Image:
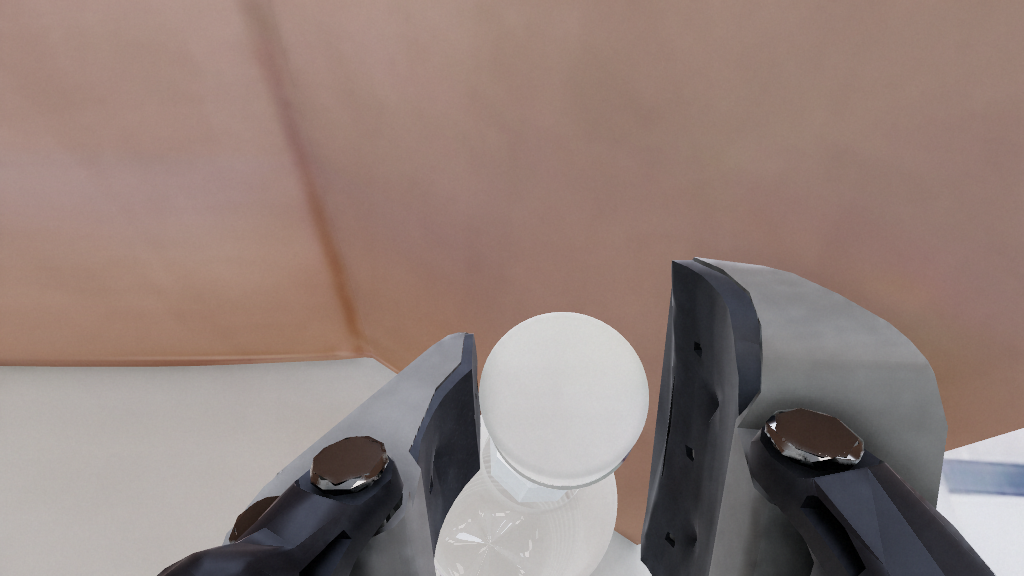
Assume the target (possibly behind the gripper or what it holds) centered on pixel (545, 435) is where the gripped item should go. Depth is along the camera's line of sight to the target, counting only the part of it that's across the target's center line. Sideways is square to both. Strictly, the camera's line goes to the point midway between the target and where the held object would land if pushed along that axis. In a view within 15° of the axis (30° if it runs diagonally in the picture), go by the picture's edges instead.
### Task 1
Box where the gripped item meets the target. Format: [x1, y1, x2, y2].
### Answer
[460, 290, 720, 550]
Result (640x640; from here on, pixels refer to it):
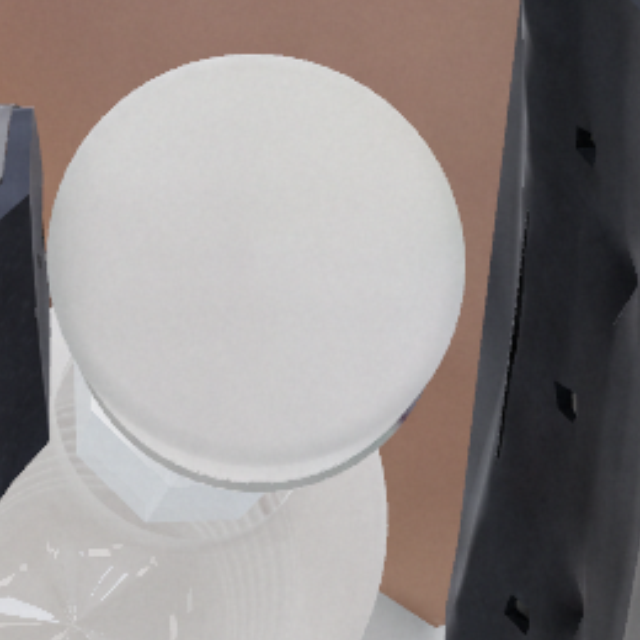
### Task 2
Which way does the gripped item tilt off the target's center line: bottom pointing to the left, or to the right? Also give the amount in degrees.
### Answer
6° right
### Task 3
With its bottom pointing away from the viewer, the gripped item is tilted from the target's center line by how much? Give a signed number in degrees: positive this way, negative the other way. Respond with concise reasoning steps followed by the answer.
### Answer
Bottom at [252, 294]
20 mm back along its center line: [250, 241]
If it were straight, that would be at [305, 204]
The difference has a component of 56.4 px toward the viewer
At about 12.28 px/mm, that's 56.4 / 12.28 = 4.6 mm
Its upper end leans asin(4.6 / 20) = 13° that way, so its bottom points away from the viewer
Answer: 13
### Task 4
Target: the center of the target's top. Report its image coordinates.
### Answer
[211, 358]
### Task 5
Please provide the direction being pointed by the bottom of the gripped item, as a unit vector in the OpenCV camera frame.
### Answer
[0.09, 0.41, 0.91]
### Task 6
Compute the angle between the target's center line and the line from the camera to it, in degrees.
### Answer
19
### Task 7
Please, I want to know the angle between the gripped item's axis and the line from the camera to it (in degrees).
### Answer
11
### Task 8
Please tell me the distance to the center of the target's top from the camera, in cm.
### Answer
13.4 cm
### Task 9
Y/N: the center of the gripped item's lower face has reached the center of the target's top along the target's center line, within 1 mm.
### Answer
No
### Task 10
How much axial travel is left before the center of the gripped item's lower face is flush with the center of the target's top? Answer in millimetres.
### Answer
19.2 mm
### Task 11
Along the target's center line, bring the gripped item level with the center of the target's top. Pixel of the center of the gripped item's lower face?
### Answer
[213, 359]
